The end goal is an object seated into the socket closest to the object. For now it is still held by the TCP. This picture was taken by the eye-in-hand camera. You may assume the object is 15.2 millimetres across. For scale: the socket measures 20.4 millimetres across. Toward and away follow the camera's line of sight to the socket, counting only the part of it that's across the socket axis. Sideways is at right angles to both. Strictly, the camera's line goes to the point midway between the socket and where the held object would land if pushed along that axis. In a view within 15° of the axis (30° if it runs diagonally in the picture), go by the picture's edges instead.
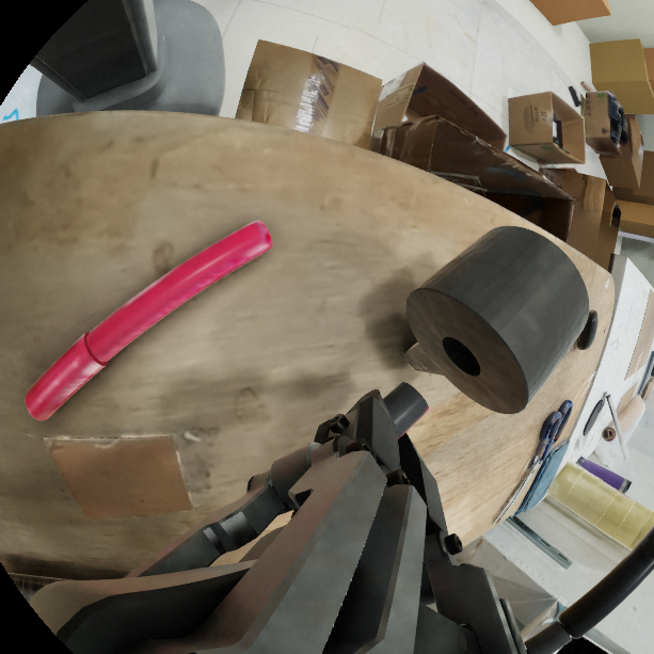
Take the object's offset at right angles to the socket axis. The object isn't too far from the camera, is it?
Yes, it is.

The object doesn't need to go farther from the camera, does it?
No, it doesn't.

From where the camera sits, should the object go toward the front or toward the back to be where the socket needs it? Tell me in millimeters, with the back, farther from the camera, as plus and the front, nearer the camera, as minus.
-3 mm

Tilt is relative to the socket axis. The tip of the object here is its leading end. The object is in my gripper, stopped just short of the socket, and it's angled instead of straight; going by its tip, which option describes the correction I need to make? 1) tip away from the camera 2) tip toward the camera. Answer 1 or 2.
2
